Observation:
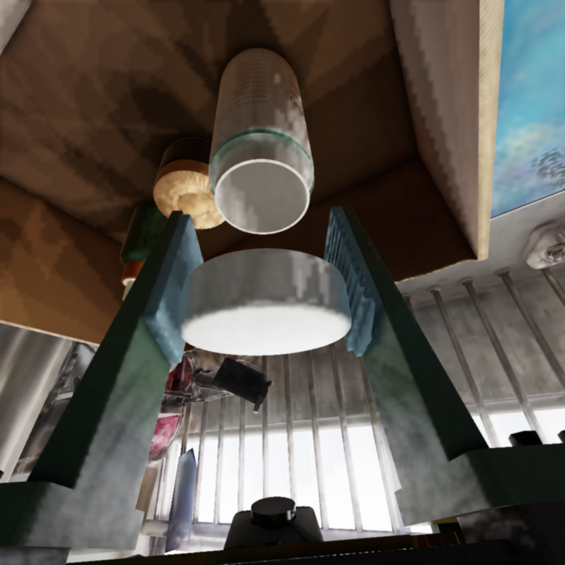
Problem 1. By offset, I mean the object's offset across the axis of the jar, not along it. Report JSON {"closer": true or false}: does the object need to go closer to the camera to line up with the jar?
{"closer": false}
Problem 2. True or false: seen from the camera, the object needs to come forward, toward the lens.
False
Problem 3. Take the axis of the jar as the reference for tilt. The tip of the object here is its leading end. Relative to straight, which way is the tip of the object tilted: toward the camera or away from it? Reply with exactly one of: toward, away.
toward
